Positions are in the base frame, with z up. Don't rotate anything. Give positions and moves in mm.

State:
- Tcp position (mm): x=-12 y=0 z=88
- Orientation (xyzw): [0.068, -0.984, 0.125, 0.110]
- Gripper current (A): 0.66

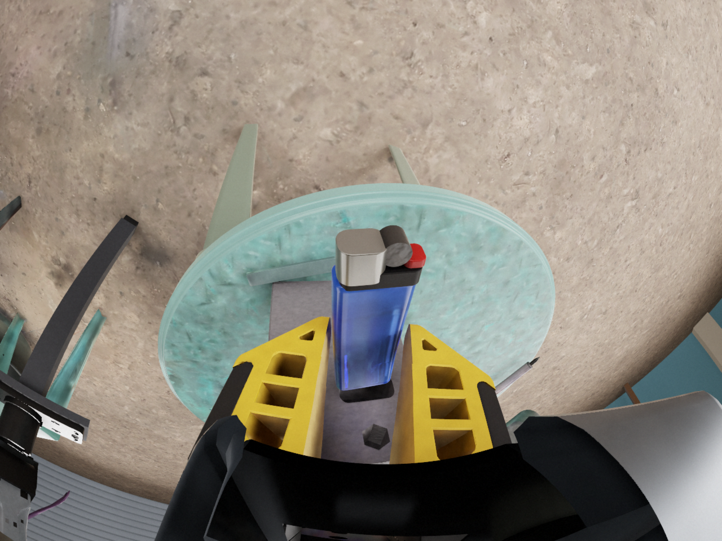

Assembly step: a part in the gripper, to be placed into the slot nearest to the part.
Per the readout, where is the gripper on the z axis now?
88

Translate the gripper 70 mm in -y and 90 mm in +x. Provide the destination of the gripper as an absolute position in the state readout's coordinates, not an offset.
x=78 y=-70 z=88
